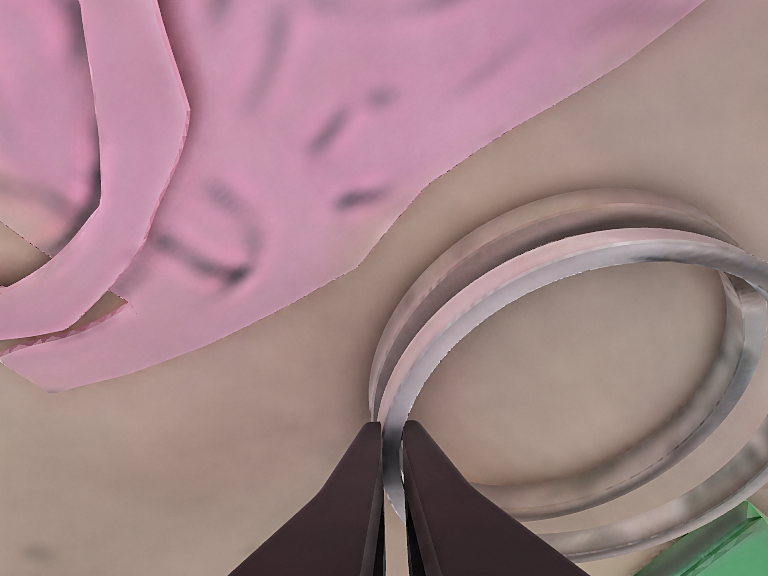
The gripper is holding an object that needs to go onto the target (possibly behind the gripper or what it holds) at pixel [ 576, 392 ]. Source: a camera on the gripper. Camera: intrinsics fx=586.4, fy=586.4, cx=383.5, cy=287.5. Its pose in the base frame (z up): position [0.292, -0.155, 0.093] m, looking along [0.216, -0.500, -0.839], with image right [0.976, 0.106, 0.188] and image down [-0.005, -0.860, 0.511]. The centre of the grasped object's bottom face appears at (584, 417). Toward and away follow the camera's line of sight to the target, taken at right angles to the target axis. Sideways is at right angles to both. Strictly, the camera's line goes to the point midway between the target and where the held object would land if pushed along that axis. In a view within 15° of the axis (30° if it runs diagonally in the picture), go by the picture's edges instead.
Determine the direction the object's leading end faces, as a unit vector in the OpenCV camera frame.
[-0.06, -0.51, 0.86]
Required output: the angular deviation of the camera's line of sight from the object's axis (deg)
48
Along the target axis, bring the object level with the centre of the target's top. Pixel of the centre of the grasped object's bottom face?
(569, 393)
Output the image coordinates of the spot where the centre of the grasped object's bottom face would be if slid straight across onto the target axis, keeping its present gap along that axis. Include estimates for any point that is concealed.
(592, 415)
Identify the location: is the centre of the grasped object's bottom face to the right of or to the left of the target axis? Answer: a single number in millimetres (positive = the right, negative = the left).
-1
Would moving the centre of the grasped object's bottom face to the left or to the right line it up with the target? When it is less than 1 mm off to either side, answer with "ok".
Right
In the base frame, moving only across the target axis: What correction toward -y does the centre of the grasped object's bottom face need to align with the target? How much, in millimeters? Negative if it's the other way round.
0
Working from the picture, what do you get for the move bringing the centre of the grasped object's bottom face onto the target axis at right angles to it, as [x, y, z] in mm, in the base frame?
[1.6, 0.2, 0.0]
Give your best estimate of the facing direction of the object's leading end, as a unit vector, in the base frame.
[0.13, 0.01, -0.99]
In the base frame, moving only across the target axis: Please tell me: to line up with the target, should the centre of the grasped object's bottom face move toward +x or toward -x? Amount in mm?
2 mm +x
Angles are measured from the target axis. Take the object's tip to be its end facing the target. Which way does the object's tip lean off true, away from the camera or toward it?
Away
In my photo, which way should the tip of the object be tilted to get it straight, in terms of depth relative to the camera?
Toward the camera
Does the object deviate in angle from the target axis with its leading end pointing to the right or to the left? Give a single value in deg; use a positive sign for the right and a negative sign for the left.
+6
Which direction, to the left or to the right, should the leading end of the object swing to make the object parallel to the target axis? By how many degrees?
6° left
